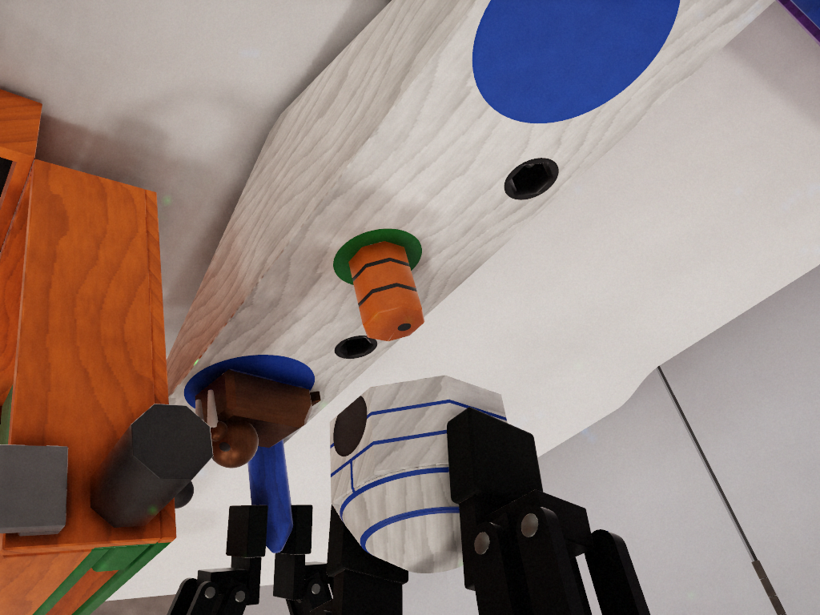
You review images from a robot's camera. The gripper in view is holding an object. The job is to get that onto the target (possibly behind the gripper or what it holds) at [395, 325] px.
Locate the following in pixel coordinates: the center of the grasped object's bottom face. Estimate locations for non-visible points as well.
(419, 424)
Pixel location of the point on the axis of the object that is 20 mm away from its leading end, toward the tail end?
(429, 509)
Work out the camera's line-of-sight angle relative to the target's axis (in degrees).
59
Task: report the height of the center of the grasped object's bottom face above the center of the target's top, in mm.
26
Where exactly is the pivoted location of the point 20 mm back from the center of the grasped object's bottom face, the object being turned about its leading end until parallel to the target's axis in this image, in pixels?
(441, 510)
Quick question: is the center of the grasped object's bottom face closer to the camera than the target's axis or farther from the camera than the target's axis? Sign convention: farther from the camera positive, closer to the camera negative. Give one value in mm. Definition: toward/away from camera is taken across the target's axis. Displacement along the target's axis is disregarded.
2
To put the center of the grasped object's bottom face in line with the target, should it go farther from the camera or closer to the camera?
closer
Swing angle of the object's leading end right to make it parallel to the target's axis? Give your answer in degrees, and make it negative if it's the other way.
-7
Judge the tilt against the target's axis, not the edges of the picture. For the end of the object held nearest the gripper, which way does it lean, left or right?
left
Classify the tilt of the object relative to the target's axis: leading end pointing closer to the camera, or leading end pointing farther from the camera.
farther
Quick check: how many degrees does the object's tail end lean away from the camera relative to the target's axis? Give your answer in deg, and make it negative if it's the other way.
-7
